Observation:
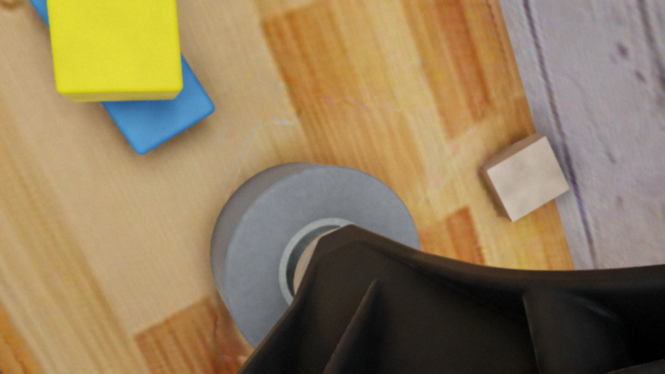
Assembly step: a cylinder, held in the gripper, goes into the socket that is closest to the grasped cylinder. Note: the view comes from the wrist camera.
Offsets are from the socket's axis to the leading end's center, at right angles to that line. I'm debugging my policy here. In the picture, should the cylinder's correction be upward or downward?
Downward
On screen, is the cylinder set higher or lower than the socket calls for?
higher
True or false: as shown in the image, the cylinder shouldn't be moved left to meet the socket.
True
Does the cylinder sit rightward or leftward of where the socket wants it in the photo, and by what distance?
Leftward, 5.1 mm
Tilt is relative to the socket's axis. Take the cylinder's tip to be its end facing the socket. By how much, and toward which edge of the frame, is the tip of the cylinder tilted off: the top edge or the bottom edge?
4° toward the top edge
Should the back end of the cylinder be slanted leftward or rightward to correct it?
It should be slanted leftward.
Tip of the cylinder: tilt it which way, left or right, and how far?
8° to the right
